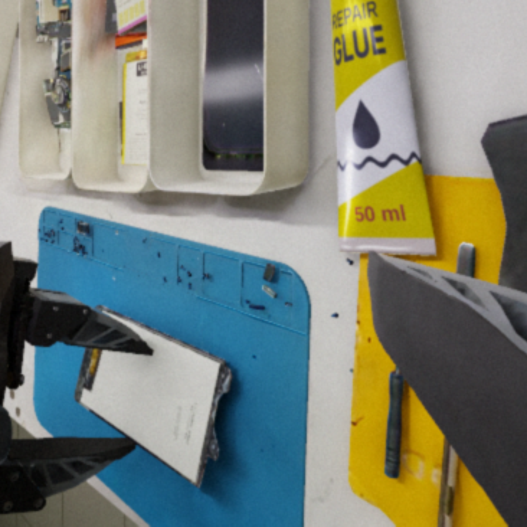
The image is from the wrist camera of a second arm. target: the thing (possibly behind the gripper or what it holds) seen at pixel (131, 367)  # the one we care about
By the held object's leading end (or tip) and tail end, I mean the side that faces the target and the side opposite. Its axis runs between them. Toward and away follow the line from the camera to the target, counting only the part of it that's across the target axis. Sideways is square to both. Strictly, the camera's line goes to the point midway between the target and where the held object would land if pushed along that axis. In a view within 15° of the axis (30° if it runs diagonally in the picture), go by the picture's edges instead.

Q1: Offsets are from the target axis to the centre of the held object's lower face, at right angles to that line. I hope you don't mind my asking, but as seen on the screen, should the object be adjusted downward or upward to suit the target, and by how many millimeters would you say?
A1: Upward, 9.3 mm
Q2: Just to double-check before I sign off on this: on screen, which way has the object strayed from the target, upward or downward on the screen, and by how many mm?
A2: Downward, 9.3 mm
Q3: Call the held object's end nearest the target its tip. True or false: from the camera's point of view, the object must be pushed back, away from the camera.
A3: True
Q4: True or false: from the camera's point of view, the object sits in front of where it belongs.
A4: True
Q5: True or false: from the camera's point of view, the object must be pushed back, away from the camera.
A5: True
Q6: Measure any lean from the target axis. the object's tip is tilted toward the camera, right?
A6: no
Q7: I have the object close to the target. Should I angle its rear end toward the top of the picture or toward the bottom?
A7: Bottom
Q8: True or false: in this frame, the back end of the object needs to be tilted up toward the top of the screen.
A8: False
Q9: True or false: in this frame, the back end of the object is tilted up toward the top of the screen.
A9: True
